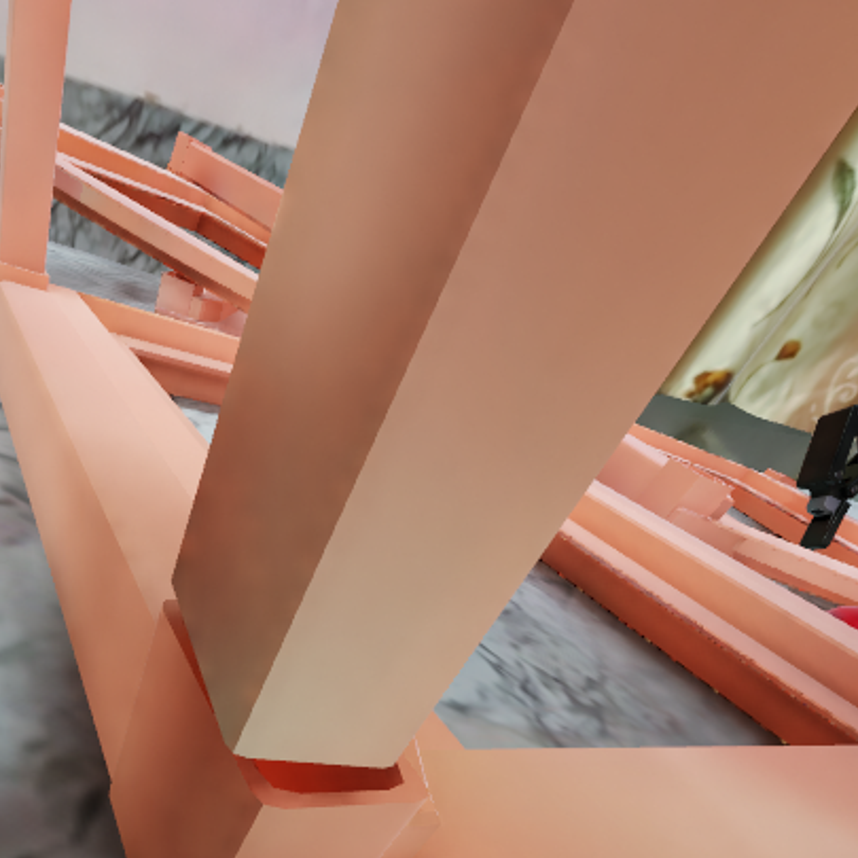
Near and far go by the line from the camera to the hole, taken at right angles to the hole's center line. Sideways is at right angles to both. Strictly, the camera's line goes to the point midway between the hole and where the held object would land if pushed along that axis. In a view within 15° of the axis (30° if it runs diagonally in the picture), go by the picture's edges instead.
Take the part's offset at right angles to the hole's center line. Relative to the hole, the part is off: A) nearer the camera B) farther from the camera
A
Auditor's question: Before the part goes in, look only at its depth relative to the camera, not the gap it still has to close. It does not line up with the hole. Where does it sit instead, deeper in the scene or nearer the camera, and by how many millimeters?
Nearer the camera, 3.1 mm
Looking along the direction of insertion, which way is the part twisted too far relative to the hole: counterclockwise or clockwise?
clockwise
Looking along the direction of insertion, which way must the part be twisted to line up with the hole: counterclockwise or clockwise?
counterclockwise
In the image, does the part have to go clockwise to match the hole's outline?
No.
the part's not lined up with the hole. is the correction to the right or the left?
to the right
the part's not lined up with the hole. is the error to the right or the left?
to the left
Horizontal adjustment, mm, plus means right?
3.1 mm
